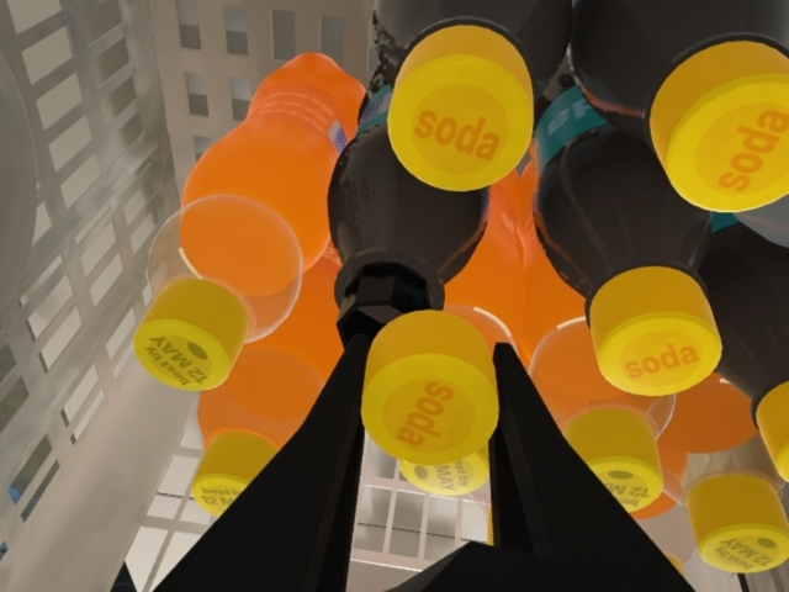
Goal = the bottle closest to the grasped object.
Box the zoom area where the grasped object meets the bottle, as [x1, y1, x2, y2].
[290, 160, 620, 490]
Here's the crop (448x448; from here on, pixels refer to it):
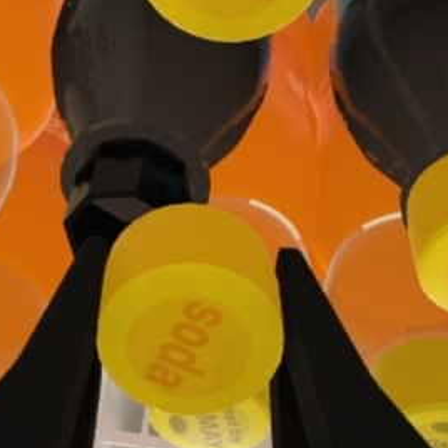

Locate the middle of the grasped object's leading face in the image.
[189, 277]

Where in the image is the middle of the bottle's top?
[123, 237]

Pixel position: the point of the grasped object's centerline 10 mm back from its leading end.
[189, 312]

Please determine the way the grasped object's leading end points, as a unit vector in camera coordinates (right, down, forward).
[0.04, -0.45, 0.89]

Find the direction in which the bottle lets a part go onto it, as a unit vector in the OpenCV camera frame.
[0.13, -0.63, 0.77]

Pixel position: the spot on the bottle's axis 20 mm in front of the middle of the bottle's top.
[106, 318]

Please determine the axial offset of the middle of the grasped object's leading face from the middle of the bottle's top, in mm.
15

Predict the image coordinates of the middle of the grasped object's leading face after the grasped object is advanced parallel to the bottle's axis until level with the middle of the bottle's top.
[196, 217]

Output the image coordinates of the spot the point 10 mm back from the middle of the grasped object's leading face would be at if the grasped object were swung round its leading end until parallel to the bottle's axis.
[183, 323]

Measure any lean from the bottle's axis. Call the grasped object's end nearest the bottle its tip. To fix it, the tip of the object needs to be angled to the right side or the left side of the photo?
It needs to be angled to the right side.

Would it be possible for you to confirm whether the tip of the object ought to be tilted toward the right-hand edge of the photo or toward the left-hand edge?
It ought to be tilted toward the right-hand edge.

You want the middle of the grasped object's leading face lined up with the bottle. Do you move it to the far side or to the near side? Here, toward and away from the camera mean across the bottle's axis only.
Far side

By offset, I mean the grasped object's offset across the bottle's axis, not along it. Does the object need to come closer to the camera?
No.

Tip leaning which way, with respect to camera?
Away from the camera.

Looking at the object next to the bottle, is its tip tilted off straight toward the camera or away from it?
Its tip is tilted off away from the camera.
